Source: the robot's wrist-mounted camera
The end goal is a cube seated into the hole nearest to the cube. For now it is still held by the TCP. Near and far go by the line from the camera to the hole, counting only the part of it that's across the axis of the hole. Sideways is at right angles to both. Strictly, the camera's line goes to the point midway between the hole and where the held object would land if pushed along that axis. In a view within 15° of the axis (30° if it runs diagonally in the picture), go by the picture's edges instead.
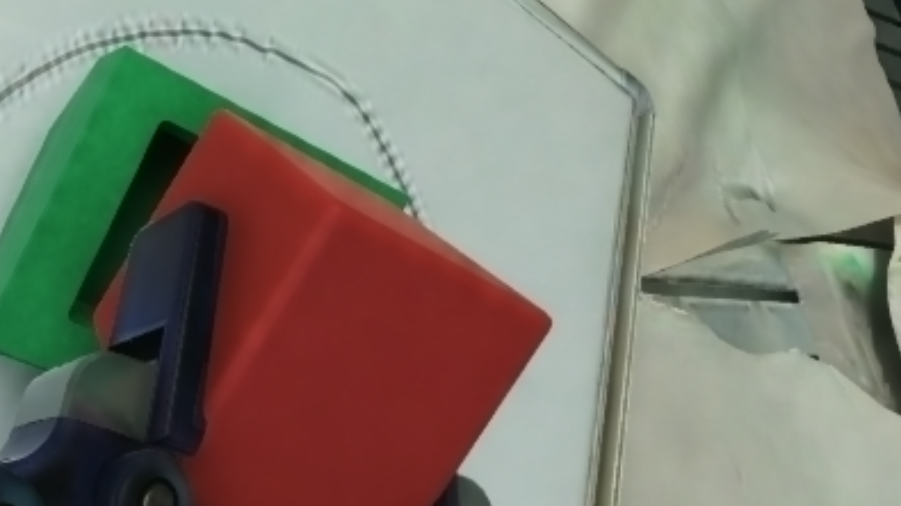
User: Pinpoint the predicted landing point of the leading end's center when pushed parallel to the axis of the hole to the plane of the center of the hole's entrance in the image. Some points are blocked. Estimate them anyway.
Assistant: (211, 236)
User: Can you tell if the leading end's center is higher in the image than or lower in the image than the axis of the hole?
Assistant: higher
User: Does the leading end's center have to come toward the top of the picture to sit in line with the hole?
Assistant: no
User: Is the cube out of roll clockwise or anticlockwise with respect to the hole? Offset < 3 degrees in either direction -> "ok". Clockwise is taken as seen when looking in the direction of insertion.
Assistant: ok
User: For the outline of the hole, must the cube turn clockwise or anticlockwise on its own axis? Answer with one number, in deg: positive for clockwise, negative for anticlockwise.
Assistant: -1
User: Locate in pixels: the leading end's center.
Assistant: (248, 255)
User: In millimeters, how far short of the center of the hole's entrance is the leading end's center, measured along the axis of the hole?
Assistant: 25 mm
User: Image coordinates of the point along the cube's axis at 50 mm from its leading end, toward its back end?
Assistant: (369, 408)
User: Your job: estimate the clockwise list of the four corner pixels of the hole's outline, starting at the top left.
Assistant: (162, 117), (332, 204), (250, 392), (65, 319)
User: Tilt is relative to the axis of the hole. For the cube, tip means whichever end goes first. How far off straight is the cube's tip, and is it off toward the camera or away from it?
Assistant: 9°, toward the camera
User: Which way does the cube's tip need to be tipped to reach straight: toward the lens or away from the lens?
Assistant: Away from the lens, by 9°.
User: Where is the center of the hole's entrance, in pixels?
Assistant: (207, 258)
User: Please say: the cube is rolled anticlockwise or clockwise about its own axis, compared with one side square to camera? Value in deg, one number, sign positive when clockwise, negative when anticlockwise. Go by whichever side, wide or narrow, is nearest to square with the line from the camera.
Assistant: -23
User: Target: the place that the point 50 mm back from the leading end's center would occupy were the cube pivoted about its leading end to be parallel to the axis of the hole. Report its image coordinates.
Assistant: (372, 322)
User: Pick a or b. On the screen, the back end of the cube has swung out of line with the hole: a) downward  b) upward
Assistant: a
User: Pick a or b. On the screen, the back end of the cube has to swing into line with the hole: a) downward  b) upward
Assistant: b
